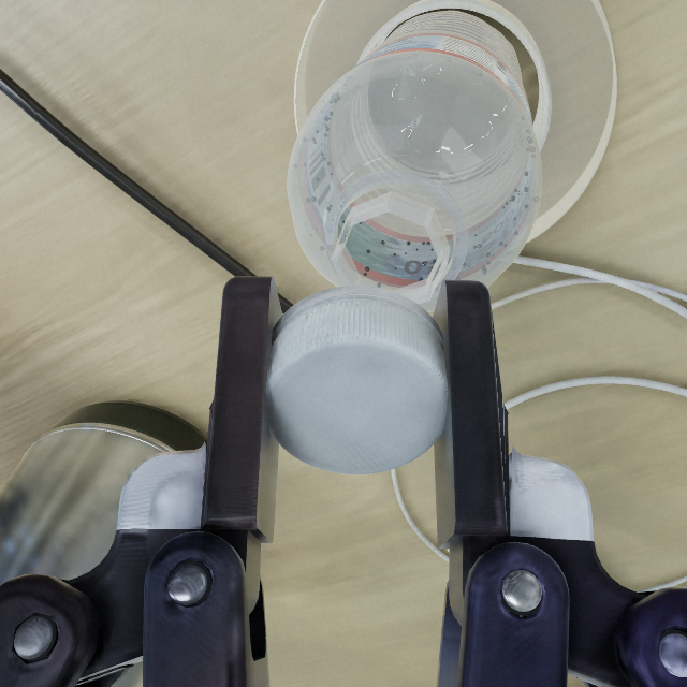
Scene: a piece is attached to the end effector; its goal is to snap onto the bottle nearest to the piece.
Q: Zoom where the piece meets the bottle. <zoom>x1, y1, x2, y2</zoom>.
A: <zoom>220, 170, 550, 500</zoom>
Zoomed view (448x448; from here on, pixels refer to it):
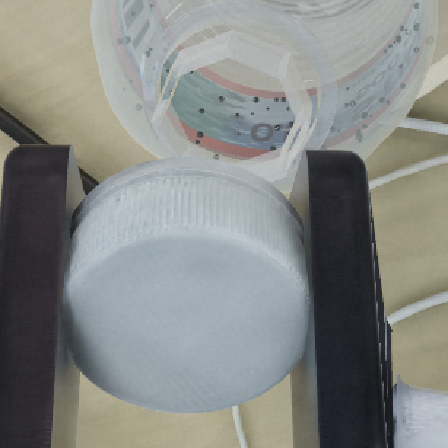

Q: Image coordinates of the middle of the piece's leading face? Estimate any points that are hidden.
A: (185, 259)

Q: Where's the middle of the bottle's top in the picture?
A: (228, 124)

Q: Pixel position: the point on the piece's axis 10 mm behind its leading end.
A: (185, 317)

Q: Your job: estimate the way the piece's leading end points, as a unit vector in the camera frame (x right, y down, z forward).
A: [0.02, -0.61, 0.80]

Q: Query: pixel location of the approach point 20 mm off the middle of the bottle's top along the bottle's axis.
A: (208, 185)

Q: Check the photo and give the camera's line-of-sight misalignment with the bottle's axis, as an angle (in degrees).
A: 24

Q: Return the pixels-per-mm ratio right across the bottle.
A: 6.8

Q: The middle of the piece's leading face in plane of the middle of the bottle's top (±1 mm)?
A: no

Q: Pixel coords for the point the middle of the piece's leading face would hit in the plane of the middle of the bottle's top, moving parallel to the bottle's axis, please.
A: (224, 138)

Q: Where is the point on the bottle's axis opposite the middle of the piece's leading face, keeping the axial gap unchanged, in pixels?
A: (189, 242)

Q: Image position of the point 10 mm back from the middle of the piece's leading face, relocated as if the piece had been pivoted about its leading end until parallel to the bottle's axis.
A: (169, 307)

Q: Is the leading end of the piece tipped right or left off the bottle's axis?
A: left

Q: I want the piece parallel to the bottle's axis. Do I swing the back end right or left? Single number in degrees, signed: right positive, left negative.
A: -11

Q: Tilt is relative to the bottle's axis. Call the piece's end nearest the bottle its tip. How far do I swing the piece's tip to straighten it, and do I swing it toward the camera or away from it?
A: 4°, away from the camera

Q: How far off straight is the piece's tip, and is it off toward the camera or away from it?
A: 4°, toward the camera

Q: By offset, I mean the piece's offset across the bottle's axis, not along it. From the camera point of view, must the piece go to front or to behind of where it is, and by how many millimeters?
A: To front, 2.4 mm

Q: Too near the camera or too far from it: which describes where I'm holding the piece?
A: Too far from it.
